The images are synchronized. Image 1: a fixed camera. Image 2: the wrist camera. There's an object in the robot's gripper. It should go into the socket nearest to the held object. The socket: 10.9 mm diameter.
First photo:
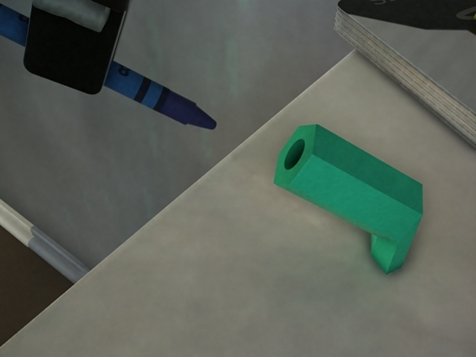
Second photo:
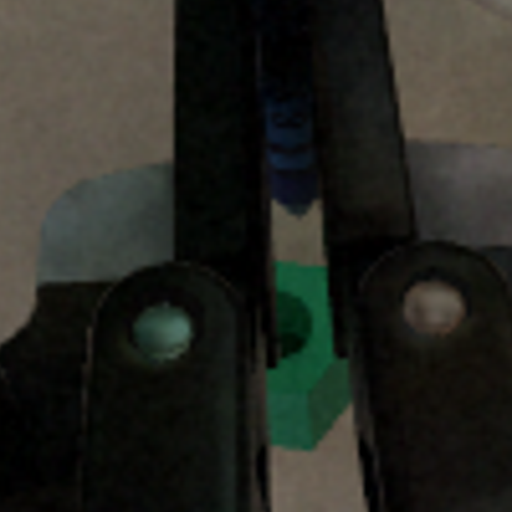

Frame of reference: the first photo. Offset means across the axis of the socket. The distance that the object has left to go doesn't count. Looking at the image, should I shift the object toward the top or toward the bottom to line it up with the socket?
Shift it toward the top of the image.
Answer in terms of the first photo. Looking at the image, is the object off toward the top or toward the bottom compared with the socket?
It's off toward the bottom of the image.
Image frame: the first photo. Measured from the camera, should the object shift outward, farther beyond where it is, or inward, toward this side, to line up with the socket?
Inward
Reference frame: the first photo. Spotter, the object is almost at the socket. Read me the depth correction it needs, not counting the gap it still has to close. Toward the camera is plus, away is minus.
+8.8 mm
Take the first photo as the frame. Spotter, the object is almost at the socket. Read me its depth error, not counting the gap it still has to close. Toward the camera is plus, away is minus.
-8.8 mm
